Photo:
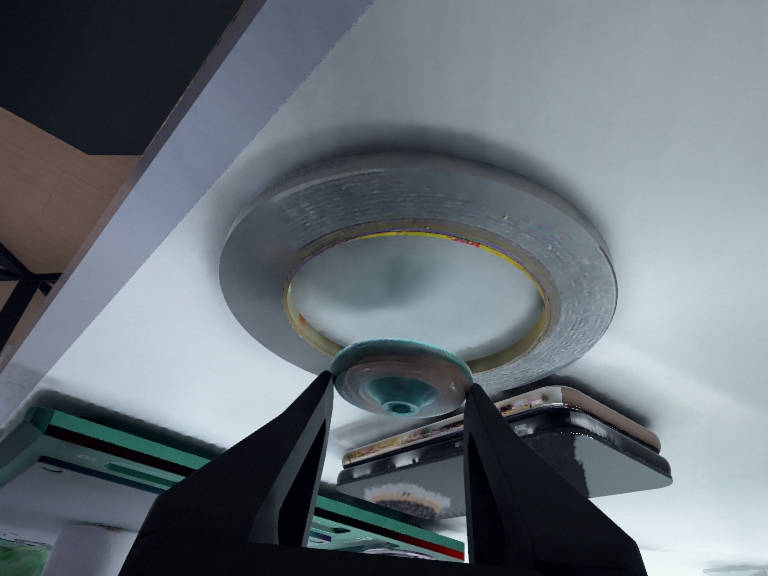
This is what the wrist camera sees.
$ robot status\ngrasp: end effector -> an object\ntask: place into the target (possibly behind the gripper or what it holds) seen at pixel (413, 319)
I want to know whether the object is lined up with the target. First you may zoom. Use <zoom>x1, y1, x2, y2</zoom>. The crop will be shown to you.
<zoom>170, 80, 610, 520</zoom>
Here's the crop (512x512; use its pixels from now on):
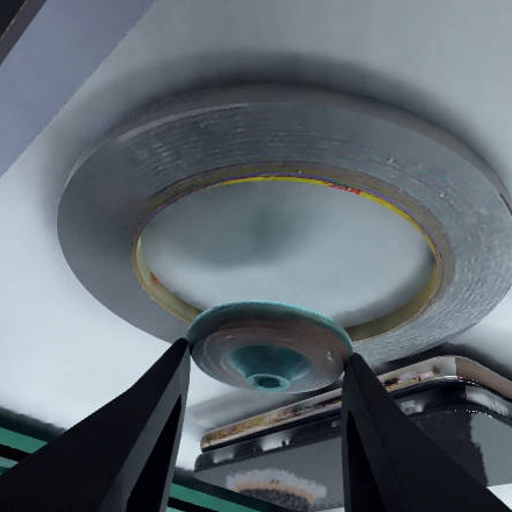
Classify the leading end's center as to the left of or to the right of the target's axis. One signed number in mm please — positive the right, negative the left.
-2.4
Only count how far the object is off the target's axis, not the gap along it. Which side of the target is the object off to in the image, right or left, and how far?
Left, 2.4 mm
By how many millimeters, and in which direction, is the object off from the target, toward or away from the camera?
8.5 mm away from the camera
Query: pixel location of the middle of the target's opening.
[283, 279]
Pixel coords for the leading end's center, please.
[269, 335]
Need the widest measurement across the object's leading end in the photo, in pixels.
155
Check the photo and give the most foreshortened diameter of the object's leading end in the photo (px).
72
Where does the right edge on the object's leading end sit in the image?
[347, 342]
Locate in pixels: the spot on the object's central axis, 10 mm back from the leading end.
[266, 370]
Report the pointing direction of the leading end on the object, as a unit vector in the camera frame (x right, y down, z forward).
[0.10, -0.81, 0.58]
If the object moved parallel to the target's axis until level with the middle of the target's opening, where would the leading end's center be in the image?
[273, 294]
